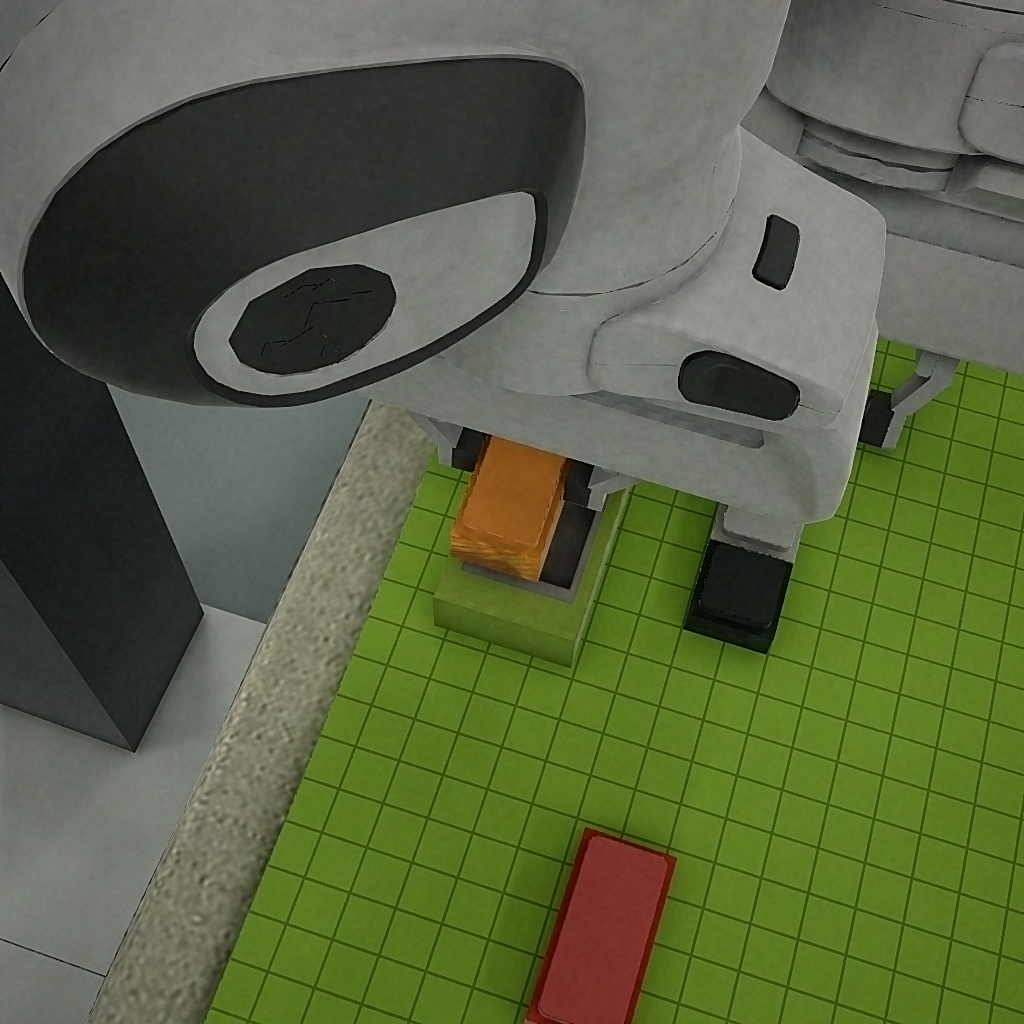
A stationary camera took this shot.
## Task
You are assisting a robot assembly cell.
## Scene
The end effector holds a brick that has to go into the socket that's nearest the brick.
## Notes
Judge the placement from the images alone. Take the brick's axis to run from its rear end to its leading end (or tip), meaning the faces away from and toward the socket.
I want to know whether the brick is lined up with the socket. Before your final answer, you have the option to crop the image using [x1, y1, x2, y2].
[380, 350, 770, 740]
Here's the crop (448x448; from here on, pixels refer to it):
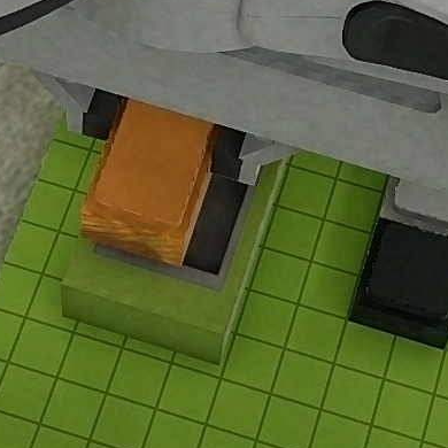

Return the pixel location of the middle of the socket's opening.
[194, 165]

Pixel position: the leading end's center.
[162, 163]

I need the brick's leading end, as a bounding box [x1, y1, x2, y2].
[81, 64, 239, 267]

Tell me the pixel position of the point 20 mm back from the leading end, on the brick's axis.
[164, 133]

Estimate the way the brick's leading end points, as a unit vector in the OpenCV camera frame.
[-0.02, 0.43, 0.90]

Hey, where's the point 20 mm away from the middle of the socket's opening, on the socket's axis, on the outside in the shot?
[198, 134]

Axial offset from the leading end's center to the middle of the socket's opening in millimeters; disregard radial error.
7.6 mm

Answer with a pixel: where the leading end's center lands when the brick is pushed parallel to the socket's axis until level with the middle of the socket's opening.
[161, 174]

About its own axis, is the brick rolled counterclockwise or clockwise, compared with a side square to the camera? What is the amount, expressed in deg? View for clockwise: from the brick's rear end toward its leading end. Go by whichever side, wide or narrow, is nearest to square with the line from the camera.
Clockwise, 14°

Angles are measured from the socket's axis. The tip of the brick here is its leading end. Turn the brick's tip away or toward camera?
toward

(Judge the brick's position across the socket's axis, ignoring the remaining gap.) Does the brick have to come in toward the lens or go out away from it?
out

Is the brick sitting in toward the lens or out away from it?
in

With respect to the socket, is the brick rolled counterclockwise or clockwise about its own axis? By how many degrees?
Counterclockwise, 1°

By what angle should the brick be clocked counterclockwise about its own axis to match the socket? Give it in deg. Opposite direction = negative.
-1

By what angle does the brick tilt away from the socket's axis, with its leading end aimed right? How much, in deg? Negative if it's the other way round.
0
